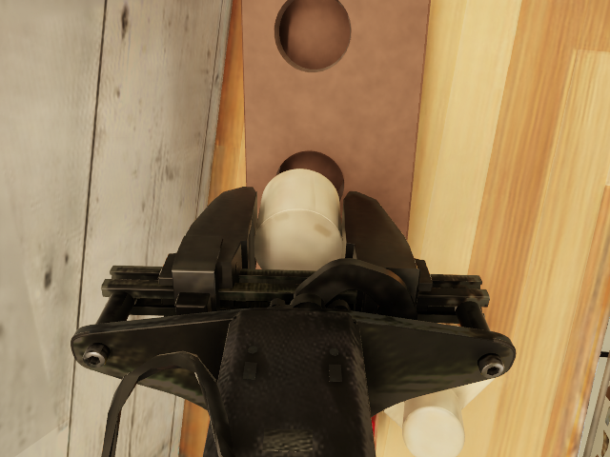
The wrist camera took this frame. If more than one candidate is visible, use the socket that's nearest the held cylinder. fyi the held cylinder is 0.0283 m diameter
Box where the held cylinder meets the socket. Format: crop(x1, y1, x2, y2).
crop(240, 80, 410, 250)
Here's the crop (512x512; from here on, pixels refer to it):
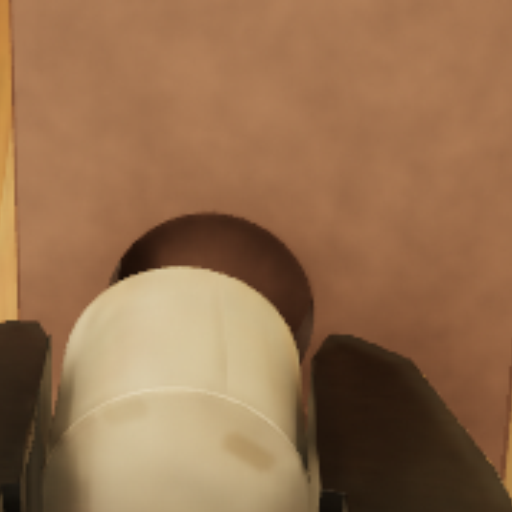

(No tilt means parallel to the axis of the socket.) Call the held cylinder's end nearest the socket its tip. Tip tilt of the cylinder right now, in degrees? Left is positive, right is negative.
+4°

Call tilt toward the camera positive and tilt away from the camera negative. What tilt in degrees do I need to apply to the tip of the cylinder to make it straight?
-9°

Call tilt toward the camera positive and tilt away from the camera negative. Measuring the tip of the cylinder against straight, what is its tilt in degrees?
+9°

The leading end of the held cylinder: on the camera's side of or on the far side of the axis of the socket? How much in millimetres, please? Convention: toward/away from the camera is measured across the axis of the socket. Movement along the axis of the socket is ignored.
Camera's side, 1.5 mm

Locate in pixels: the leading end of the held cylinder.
(181, 372)

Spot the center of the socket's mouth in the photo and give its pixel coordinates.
(209, 315)

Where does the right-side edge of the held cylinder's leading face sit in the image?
(297, 391)

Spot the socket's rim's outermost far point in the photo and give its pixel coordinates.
(189, 411)

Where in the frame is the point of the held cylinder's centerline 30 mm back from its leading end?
(175, 507)

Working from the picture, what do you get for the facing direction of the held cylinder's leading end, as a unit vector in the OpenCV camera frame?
[0.01, -0.51, 0.86]

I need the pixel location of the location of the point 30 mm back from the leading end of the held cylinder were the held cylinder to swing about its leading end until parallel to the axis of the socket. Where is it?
(161, 466)

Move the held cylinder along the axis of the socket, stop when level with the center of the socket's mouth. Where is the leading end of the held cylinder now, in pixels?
(197, 302)

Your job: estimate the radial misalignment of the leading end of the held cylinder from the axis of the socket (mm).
2.5 mm
